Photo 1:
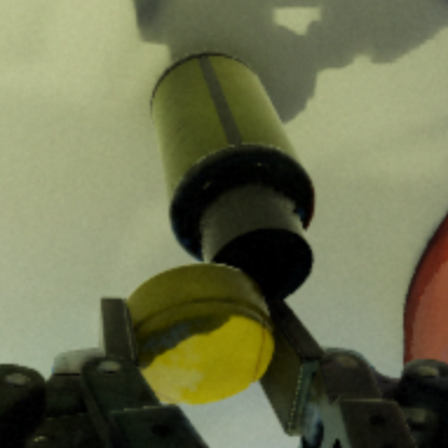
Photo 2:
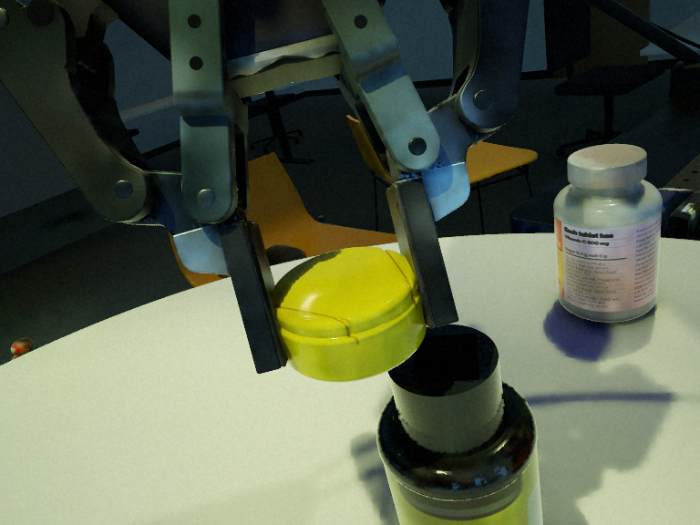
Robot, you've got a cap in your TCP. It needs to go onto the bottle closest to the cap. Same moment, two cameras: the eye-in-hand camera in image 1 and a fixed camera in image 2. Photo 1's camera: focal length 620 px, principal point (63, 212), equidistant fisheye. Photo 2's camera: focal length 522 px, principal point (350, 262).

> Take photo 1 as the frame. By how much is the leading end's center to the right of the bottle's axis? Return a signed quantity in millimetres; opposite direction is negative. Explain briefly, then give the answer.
Leading end at (192, 315), bottle at (261, 269)
Gap along the axis ≈ 17.2 mm
Pushed straight on, it lands at (185, 272)
Its miss has a component of 74.3 px to the left
Scale that way ≈ 3.38 px/mm
Offset = 74.3 / 3.38 = 22.0 mm
So: -22.0
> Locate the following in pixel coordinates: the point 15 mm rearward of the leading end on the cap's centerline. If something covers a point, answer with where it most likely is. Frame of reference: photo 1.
(200, 358)
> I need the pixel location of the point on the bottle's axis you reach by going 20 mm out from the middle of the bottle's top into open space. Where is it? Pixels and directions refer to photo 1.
(275, 319)
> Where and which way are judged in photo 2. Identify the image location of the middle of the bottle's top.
(440, 357)
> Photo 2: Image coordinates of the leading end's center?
(354, 333)
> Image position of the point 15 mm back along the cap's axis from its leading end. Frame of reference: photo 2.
(342, 287)
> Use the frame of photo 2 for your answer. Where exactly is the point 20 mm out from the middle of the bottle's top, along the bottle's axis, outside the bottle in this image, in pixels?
(430, 300)
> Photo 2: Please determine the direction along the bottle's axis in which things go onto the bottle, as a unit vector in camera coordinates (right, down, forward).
[0.22, 0.86, 0.45]
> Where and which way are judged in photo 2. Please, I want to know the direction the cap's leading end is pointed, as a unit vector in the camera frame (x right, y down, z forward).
[0.20, 0.87, 0.46]
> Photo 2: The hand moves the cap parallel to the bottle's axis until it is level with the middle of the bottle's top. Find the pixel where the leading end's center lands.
(366, 380)
